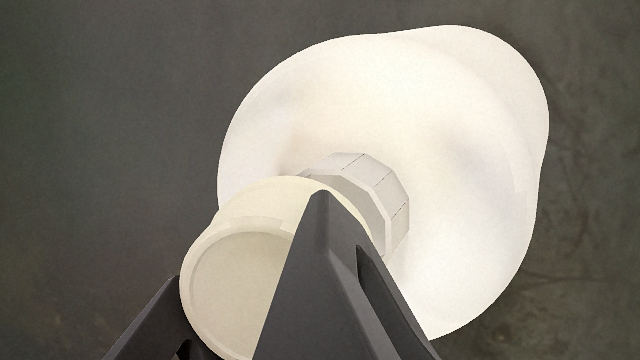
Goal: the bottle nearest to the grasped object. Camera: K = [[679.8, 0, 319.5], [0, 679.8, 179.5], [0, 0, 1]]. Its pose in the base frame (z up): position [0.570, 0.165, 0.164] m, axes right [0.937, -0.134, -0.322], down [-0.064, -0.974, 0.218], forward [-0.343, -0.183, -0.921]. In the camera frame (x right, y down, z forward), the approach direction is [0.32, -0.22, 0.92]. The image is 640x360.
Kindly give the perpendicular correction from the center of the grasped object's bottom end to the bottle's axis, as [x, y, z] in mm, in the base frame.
[8.2, 3.7, 0.0]
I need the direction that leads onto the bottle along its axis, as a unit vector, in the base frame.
[0.00, 0.00, -1.00]
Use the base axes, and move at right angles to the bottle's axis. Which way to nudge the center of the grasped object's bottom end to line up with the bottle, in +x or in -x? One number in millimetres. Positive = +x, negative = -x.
+8.2
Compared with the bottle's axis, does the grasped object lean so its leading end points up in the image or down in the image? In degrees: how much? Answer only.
up, 3.9°
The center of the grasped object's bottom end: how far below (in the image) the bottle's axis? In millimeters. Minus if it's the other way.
+4.8
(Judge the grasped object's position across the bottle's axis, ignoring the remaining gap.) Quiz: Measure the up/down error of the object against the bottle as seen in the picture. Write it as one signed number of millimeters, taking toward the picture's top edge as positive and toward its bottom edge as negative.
-4.8 mm
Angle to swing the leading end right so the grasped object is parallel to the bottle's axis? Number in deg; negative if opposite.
+6.5
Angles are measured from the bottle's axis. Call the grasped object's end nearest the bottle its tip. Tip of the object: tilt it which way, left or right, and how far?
6.5° to the right
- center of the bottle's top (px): (326, 233)
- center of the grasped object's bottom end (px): (292, 253)
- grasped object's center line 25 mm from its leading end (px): (262, 300)
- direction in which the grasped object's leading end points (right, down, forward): [0.21, -0.29, 0.93]
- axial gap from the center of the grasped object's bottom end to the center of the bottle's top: 3.3 mm
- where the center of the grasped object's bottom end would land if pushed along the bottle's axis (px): (297, 249)
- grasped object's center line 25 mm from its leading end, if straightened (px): (248, 291)
